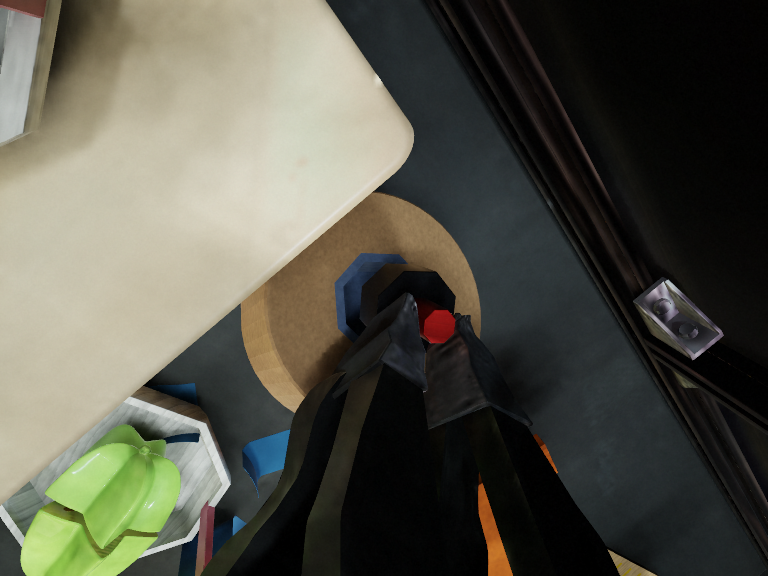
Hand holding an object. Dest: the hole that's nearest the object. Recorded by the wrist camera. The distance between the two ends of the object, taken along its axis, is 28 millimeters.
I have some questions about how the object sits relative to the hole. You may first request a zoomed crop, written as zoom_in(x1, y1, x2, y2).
zoom_in(320, 210, 480, 370)
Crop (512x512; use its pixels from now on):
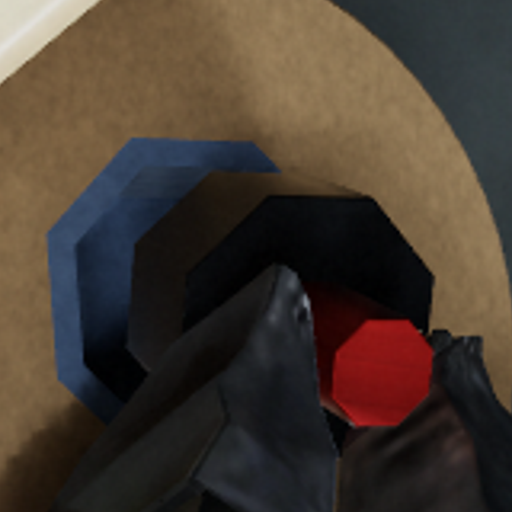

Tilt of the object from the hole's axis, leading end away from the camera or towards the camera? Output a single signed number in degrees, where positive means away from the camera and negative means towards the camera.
13

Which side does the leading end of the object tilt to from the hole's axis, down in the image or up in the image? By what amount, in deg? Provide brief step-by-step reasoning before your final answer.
Leading end at (247,295)
20 mm back along its center line: (338,347)
If it were straight, that would be at (360,254)
The difference has a component of 78.8 px down in the image
At about 11.85 px/mm, that's 78.8 / 11.85 = 6.6 mm
Its back end leans asin(6.6 / 20) = 19° that way, so its leading end points up in the image
Answer: 19° up

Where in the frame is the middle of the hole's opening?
(208,303)

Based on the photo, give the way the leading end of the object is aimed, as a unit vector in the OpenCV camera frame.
[-0.36, -0.19, 0.92]

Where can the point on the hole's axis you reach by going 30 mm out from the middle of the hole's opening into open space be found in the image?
(373,241)

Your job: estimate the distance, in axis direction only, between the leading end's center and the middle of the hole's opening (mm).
7.3

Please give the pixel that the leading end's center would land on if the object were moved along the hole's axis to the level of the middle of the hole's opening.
(212,308)
